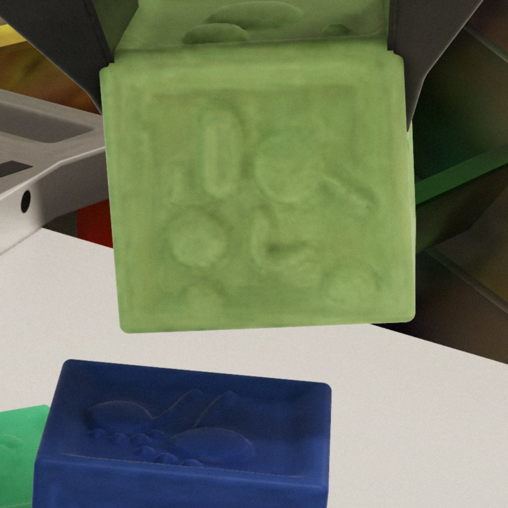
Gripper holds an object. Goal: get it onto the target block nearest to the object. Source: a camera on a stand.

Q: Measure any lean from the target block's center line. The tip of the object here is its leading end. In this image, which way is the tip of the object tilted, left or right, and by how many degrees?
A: Right, 8 degrees
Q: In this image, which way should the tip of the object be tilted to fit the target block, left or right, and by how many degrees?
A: Left, 8 degrees
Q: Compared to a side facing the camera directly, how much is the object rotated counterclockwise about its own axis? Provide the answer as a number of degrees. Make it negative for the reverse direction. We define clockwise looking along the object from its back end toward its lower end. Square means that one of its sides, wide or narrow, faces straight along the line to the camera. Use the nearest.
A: -4
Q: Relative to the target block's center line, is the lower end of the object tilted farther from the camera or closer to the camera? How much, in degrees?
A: farther, 1°
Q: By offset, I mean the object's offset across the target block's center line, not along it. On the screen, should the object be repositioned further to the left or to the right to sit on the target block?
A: It should be repositioned further to the left.
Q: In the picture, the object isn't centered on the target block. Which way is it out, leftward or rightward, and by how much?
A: Rightward, 14 mm
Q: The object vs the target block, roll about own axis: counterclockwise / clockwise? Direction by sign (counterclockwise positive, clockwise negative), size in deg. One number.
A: -1
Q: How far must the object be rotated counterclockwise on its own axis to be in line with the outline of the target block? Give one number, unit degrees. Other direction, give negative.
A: +1
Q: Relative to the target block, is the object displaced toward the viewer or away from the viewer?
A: Away from the viewer
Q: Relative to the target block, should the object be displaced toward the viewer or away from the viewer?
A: Toward the viewer
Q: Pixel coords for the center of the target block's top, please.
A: [189, 418]
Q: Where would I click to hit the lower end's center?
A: [274, 280]
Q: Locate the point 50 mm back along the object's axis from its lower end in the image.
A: [258, 26]
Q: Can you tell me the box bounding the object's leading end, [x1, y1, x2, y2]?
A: [119, 228, 416, 336]
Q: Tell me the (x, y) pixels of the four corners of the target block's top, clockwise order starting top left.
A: [62, 355], [331, 380], [329, 487], [33, 460]
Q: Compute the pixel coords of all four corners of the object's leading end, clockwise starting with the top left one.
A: [146, 239], [416, 228], [415, 326], [119, 336]
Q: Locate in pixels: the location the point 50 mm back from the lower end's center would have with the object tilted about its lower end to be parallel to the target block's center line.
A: [297, 25]
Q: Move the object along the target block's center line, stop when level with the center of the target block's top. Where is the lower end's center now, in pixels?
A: [263, 397]
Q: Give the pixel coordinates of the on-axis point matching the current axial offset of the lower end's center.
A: [199, 298]
